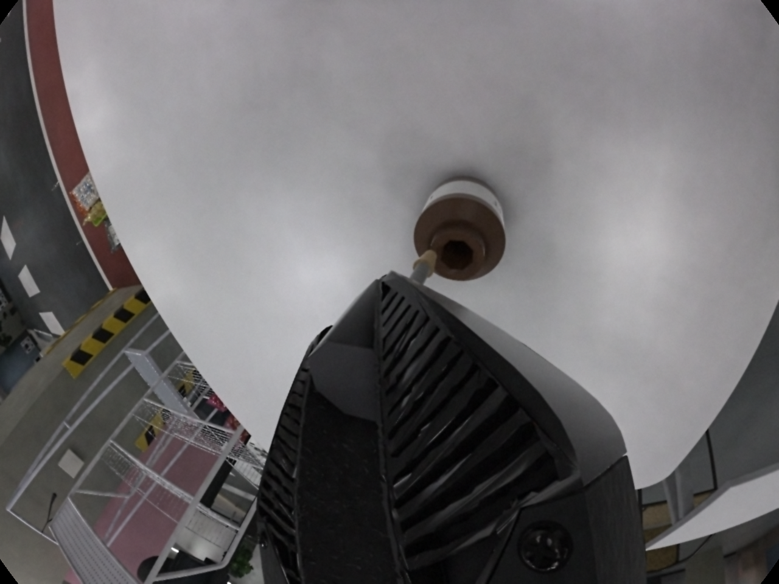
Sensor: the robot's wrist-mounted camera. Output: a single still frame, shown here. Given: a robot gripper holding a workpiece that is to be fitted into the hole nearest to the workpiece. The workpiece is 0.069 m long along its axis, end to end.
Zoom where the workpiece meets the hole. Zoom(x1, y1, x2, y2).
zoom(370, 170, 510, 310)
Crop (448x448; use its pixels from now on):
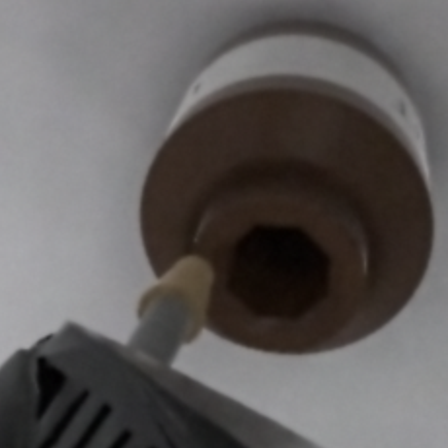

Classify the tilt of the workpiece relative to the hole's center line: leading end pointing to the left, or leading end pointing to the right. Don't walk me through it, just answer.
right

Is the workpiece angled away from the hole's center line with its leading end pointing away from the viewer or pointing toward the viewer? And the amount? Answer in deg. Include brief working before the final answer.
Leading end at (197, 268)
20 mm back along its center line: (154, 344)
If it were straight, that would be at (166, 360)
The difference has a component of 12.1 px toward the viewer
At about 8.13 px/mm, that's 12.1 / 8.13 = 1.5 mm
Its back end leans asin(1.5 / 20) = 4° that way, so its leading end points away from the viewer
=> away, 4°

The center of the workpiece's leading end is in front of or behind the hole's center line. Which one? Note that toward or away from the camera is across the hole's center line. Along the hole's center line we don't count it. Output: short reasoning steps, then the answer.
Leading end at (197, 268), hole at (276, 278)
Gap along the axis ≈ 5.8 mm
Pushed straight in, it lands at (204, 246)
Its miss has a component of 12.9 px toward the viewer
Scale that way ≈ 7.14 px/mm
Offset = 12.9 / 7.14 = 1.8 mm
=> in front
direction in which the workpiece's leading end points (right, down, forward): [0.33, -0.48, 0.81]
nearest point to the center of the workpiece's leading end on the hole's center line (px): (272, 301)
